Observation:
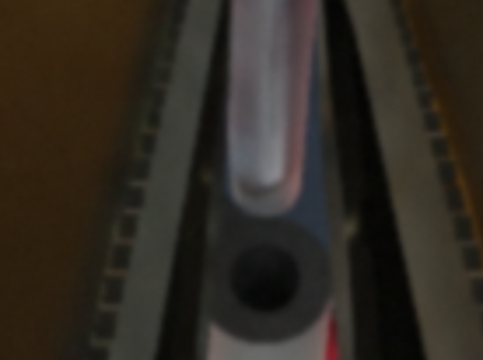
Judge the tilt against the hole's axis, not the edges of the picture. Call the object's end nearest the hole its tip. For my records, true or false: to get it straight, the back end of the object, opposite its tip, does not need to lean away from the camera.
False
